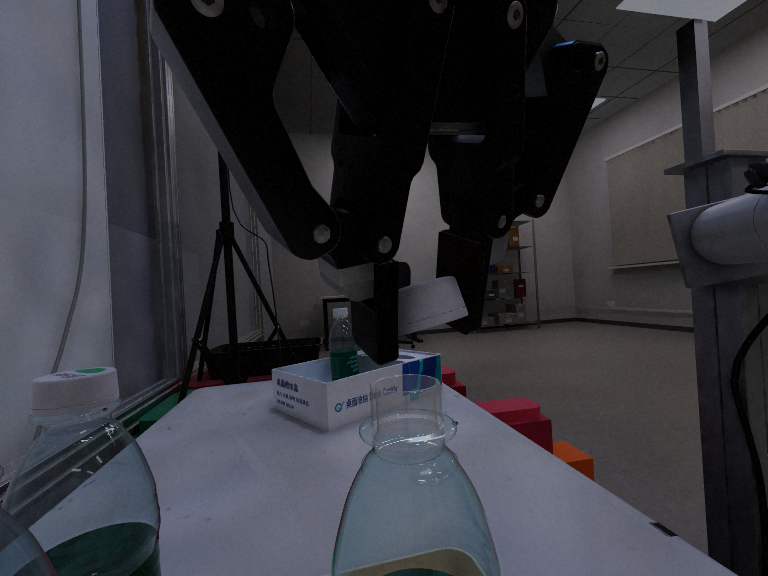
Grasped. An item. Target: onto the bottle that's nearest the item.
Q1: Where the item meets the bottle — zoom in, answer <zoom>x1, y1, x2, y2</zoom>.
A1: <zoom>330, 240, 510, 420</zoom>
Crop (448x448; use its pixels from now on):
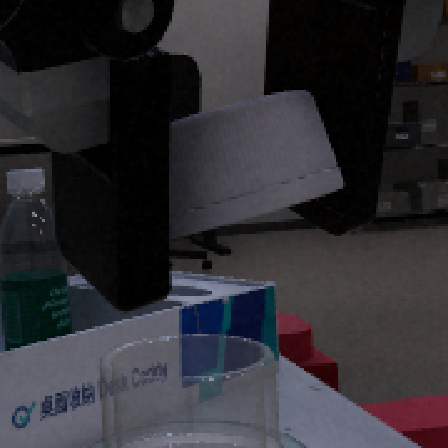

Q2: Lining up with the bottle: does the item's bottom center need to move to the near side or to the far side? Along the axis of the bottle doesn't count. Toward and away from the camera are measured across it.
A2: near side

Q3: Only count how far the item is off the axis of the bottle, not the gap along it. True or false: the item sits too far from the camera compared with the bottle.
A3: True

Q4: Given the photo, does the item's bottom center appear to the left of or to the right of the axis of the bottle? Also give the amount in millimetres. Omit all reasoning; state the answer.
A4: 8.8 mm right

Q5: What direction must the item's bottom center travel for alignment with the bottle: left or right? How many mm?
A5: 8.8 mm left

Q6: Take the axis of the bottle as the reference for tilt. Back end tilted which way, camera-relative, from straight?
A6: Away from the camera.

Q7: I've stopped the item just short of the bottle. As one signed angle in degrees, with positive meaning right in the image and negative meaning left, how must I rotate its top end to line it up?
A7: 13°

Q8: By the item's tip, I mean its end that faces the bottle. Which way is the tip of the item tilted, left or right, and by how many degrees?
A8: Right, 13 degrees

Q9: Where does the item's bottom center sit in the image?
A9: (238, 217)

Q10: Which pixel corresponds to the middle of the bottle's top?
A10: (186, 354)

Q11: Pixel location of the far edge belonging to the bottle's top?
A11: (187, 333)

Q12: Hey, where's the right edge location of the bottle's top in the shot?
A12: (275, 350)

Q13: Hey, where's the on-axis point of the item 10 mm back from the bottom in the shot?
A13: (218, 153)

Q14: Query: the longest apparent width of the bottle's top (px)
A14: 177

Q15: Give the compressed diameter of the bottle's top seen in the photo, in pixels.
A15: 46

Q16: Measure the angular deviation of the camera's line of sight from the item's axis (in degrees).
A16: 88

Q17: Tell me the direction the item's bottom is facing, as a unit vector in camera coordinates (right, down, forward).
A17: [0.28, 0.95, -0.10]

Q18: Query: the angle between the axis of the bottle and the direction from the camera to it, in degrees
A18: 75

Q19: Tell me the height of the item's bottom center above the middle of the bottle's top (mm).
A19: 18.8

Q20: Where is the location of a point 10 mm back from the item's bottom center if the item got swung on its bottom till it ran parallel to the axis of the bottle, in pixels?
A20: (234, 150)

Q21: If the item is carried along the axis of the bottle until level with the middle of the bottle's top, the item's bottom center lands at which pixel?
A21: (245, 342)

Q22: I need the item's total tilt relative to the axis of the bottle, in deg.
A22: 14
